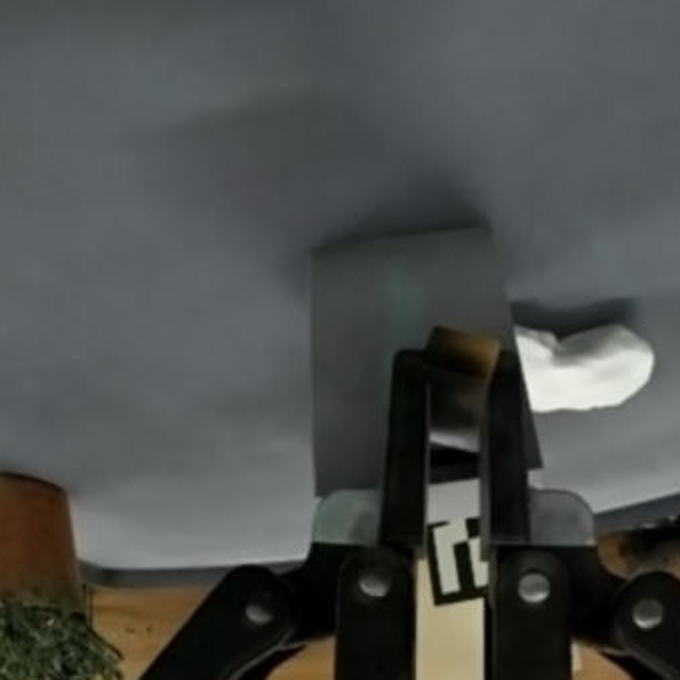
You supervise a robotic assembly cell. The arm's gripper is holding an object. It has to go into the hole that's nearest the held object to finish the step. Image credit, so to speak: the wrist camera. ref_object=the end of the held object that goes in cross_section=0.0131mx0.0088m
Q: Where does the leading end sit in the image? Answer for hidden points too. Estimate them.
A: [455, 430]
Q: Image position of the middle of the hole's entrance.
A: [455, 441]
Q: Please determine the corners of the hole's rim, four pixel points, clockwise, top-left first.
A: [420, 424], [484, 415], [492, 459], [425, 468]
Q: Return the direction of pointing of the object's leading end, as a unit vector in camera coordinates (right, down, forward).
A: [-0.06, 0.64, 0.76]
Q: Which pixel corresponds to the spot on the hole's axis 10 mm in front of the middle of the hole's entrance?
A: [454, 426]
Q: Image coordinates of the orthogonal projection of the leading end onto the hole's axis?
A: [455, 437]
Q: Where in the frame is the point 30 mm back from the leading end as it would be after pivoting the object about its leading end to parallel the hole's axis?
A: [451, 371]
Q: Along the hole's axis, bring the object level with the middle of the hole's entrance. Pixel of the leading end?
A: [456, 434]
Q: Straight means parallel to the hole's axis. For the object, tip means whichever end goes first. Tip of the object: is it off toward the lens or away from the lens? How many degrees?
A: Toward the lens, 6°
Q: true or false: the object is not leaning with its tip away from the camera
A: true
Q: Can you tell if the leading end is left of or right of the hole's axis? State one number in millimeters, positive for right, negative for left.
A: 0
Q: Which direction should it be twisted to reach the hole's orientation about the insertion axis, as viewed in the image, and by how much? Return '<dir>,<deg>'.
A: counterclockwise,23
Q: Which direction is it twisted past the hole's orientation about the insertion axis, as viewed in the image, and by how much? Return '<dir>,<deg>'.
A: clockwise,23
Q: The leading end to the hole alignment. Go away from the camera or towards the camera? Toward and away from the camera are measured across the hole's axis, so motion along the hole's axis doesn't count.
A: towards
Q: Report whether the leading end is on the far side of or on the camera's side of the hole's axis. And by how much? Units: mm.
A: far side, 2 mm
